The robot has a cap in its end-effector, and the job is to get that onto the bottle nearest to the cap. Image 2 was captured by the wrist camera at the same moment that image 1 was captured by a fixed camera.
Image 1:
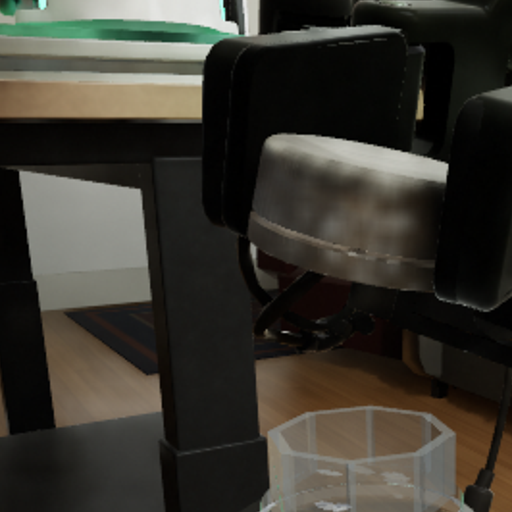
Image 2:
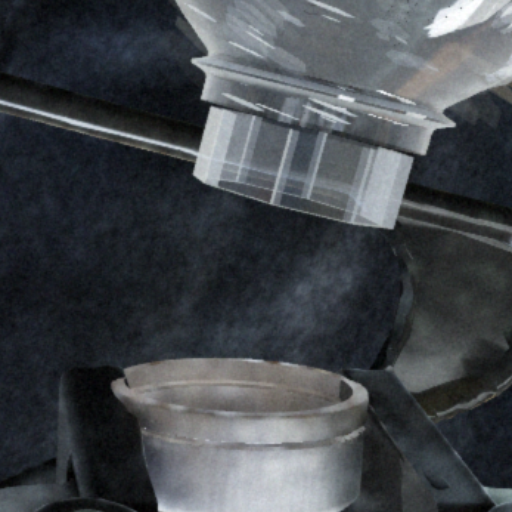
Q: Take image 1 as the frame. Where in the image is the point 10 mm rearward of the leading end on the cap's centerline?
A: (380, 174)
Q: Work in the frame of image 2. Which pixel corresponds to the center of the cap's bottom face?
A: (237, 384)
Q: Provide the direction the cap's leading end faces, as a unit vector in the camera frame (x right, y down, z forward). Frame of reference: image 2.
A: [0.01, -0.99, -0.13]
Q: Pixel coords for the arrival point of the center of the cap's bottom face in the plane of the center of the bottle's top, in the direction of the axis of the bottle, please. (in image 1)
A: (368, 420)
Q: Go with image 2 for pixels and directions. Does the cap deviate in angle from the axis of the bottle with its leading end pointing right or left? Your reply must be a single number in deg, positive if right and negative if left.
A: -13
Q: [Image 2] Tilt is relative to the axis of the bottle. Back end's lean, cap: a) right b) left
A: a
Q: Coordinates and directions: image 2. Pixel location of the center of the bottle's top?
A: (290, 201)
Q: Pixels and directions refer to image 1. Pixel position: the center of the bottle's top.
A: (360, 432)
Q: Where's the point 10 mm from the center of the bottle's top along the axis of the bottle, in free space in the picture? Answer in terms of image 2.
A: (267, 286)
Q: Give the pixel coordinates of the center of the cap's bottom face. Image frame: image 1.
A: (364, 256)
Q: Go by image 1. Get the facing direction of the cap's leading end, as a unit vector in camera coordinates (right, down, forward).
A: [-0.21, 0.91, 0.35]
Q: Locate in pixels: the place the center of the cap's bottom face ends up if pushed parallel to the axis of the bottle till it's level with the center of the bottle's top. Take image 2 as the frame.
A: (286, 203)
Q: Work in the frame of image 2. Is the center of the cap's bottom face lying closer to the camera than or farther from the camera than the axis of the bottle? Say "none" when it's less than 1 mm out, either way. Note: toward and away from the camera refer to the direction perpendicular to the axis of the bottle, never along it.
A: closer
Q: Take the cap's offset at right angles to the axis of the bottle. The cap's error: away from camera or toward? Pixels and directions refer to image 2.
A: Toward the camera.
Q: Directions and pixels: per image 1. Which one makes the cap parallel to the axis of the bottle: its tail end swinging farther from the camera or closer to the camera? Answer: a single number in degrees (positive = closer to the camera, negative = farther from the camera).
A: -5
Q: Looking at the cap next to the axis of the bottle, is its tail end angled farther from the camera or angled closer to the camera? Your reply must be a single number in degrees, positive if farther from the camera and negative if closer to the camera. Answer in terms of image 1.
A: -5
